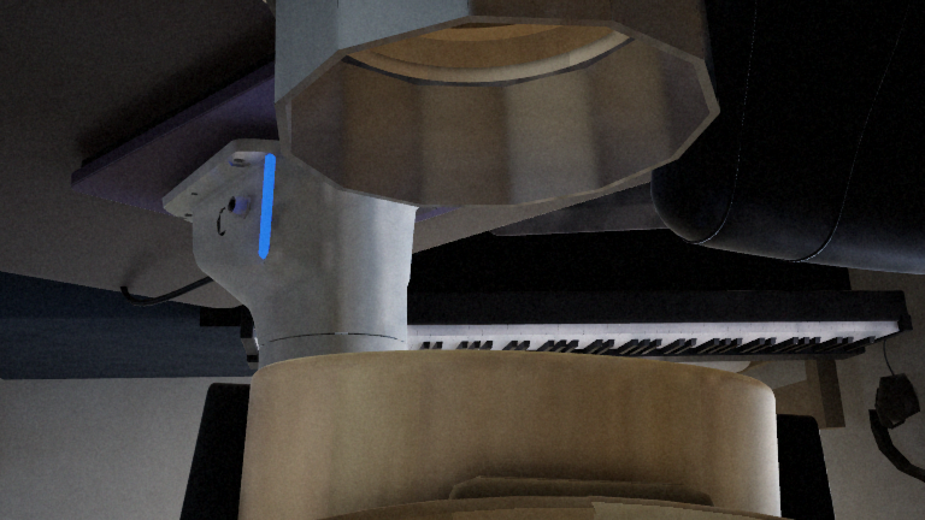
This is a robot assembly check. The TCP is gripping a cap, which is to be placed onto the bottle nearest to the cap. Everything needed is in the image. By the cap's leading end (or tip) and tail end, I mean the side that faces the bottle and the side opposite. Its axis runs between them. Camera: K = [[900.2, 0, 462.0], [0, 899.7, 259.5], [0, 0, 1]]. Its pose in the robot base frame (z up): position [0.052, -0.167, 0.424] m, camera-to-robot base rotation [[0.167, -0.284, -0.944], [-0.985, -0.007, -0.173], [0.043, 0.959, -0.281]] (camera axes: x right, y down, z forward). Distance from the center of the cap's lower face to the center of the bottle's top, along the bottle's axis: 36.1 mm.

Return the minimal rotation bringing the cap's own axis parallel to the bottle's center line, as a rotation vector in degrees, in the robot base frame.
[4, 3, 0]
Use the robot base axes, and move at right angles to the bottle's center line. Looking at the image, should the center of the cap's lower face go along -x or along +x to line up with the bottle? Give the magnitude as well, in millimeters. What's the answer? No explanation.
+x, 5.7 mm
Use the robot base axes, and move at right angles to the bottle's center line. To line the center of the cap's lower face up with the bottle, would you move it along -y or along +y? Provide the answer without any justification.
+y
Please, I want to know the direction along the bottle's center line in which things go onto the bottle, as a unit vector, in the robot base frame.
[0.00, 0.00, -1.00]
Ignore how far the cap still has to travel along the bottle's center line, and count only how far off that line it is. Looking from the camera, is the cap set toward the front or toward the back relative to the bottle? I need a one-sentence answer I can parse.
It is set toward the back.
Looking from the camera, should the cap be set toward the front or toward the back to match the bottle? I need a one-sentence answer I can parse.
It should be set toward the front.
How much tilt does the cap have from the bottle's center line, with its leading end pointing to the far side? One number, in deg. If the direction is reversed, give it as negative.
-2
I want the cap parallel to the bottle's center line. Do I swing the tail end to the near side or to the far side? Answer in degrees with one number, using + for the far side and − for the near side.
-2
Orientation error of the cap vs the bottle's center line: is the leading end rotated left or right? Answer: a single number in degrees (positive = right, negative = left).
+5
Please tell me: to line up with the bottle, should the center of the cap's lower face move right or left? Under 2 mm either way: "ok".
ok
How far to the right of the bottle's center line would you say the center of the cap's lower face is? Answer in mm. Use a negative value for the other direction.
-0.3
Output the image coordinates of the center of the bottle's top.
(496, 132)
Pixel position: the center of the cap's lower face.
(508, 387)
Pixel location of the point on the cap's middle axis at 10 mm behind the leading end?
(506, 460)
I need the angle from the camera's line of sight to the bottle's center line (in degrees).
66°
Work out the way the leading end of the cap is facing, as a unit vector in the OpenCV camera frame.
[0.04, -0.97, 0.25]
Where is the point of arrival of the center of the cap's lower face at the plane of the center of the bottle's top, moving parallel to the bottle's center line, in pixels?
(495, 148)
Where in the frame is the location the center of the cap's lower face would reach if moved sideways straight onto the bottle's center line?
(510, 381)
